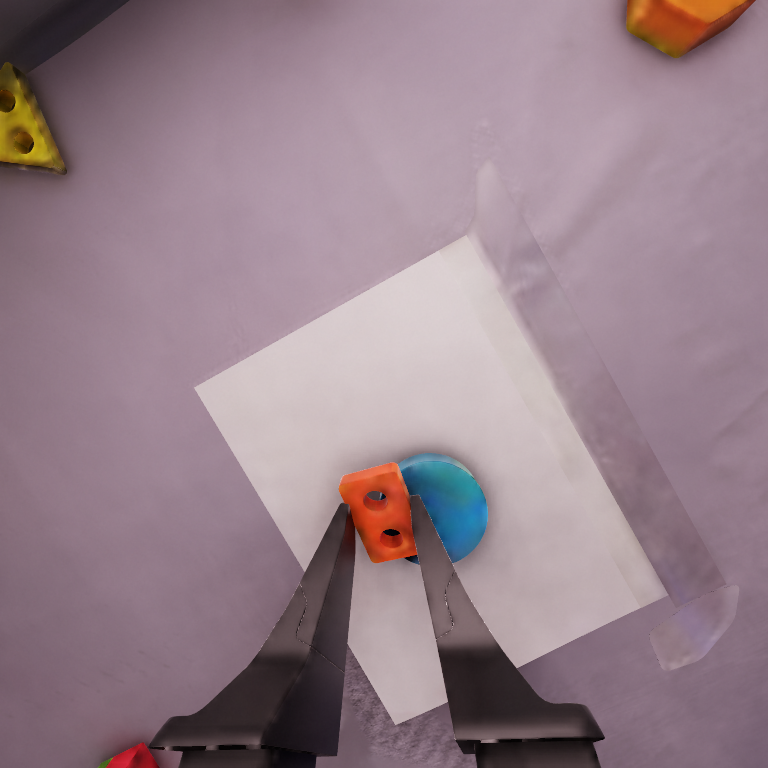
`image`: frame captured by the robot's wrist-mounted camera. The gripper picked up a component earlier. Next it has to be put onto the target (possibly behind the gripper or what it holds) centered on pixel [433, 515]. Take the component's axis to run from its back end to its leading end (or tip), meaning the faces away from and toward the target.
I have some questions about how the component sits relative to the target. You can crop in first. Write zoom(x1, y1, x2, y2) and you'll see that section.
zoom(270, 360, 600, 690)
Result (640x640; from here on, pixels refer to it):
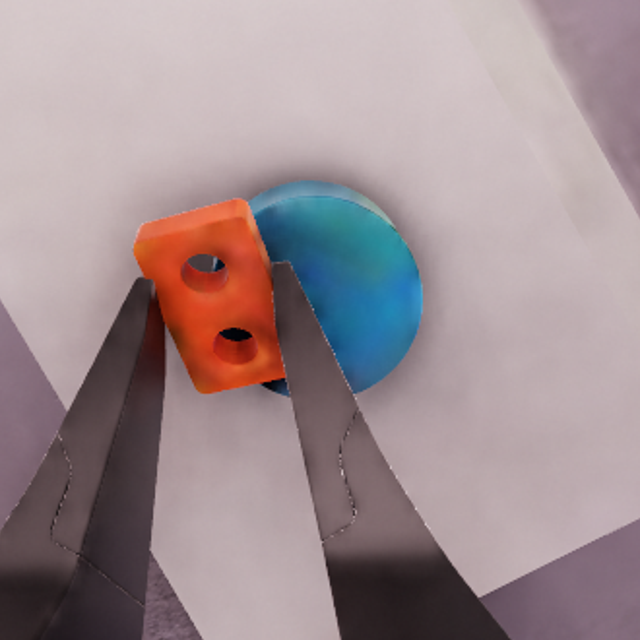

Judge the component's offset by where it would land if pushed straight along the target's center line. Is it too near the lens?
Yes

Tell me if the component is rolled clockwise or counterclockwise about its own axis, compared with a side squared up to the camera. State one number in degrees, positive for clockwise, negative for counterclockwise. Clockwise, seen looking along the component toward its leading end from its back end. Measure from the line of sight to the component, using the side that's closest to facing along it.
-23
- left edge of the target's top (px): [209, 307]
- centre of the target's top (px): [316, 300]
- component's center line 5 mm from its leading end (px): [220, 304]
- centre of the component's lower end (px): [222, 288]
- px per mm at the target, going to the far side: 4.0
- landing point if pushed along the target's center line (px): [223, 270]

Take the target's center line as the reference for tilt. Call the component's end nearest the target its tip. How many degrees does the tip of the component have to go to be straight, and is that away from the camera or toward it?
15°, away from the camera

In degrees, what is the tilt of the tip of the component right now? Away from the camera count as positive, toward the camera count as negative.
-15°

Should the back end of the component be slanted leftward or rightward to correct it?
It should be slanted rightward.

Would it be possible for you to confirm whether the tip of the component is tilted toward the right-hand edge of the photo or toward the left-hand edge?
It is tilted toward the right-hand edge.

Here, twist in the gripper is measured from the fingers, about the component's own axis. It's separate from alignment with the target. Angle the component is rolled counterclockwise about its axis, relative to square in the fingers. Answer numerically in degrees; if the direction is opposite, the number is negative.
9
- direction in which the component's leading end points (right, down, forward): [0.06, -0.32, 0.94]
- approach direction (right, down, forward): [0.04, -0.07, 1.00]
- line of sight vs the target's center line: 27°
